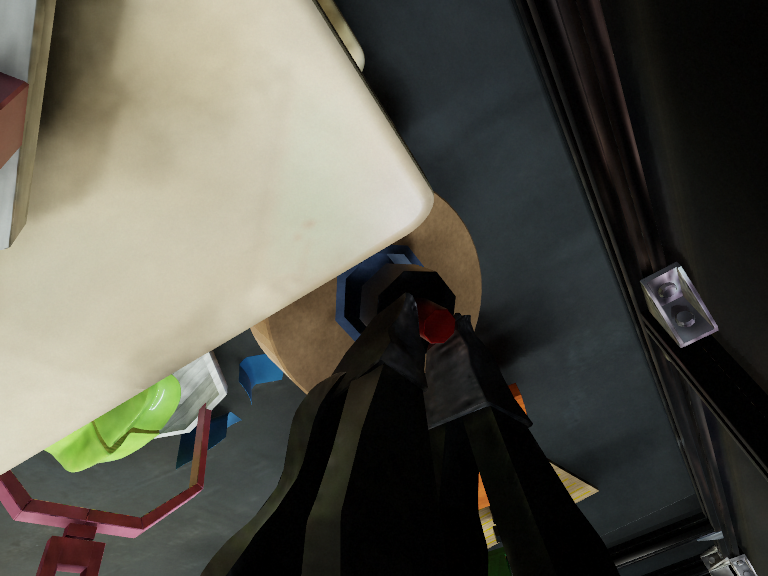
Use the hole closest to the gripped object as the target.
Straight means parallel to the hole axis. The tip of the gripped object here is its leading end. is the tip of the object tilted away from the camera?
yes

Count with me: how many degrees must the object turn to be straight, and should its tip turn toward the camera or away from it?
4 degrees, toward the camera.

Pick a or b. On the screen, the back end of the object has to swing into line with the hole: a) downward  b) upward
b
